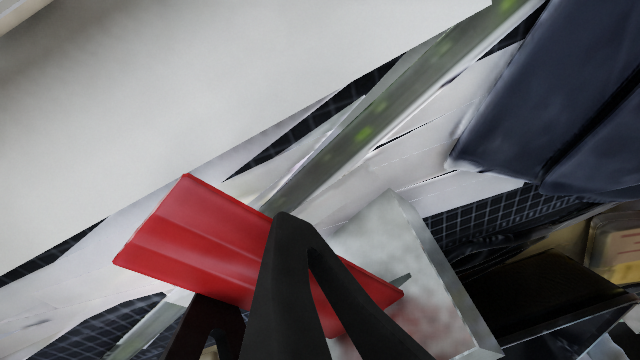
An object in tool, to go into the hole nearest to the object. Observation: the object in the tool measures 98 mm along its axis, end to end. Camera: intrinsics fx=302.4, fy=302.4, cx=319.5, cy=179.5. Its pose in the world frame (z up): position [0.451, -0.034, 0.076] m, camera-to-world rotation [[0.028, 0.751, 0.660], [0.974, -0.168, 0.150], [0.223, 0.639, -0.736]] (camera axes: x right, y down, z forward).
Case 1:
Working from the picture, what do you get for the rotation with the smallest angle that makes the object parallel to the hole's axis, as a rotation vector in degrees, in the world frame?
[-5, 5, -1]
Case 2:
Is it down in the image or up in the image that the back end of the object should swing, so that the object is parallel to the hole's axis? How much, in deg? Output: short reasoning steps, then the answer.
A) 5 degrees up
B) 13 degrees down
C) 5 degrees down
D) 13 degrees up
Leading end at [366, 317]
50 mm back along its center line: [277, 279]
If it were straight, that would be at [279, 292]
The difference has a component of 12.1 px up in the image
At about 3.02 px/mm, that's 12.1 / 3.02 = 4.0 mm
Its back end leans asin(4.0 / 50) = 5° that way, so its leading end points down in the image
Answer: C
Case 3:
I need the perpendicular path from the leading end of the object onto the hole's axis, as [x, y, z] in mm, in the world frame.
[-3.4, 3.6, -6.0]
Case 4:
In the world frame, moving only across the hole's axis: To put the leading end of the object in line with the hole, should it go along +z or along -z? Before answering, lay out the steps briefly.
Move down in the image ≈ -7.8 mm, along [0.45, -0.48, 0.76]
Move farther from the camera ≈ 0.1 mm, along [0.52, -0.55, -0.65]
z: -7.8 × 0.76 + 0.1 × -0.65 = -6.0 mm
Answer: -z
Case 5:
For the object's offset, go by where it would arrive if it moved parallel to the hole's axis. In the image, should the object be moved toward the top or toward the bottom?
Top
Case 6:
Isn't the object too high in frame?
No
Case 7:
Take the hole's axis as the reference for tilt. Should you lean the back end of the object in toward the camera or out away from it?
toward
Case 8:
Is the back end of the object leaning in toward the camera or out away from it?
away
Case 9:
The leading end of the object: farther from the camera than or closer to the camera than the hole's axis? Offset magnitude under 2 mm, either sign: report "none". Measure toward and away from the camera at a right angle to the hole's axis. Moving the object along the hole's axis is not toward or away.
none
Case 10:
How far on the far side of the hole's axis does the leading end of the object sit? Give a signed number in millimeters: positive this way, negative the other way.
-0.1
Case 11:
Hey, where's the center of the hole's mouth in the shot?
[371, 299]
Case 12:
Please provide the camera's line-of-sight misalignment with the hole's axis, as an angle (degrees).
37 degrees
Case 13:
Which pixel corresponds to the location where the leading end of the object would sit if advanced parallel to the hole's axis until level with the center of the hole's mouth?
[367, 317]
